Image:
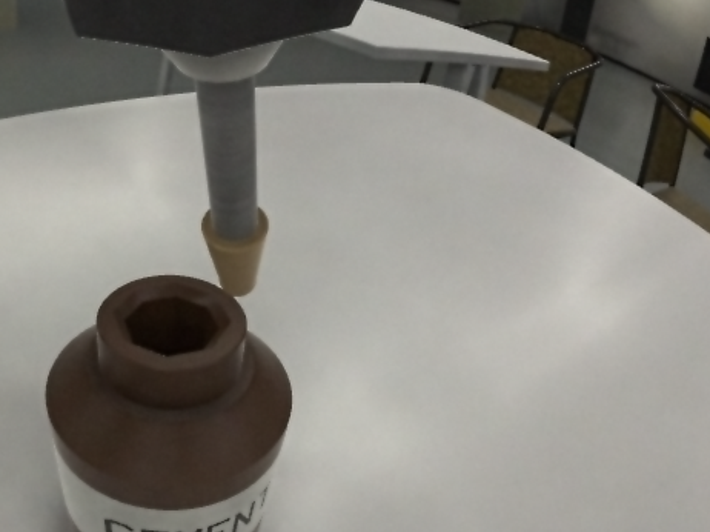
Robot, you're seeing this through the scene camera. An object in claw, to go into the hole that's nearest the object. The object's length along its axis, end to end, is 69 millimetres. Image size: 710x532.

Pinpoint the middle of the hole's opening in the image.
[171, 316]

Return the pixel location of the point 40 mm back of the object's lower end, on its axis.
[218, 8]

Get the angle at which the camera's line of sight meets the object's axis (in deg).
31.9°

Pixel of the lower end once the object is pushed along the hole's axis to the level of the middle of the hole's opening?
[231, 342]

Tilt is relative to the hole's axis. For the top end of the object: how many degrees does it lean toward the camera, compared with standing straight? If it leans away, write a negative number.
+22.8°

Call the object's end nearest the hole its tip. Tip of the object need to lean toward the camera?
Yes

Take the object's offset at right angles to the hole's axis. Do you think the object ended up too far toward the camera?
Yes

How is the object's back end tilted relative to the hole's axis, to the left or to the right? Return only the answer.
Left

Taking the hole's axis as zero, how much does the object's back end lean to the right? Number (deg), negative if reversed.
-7.1
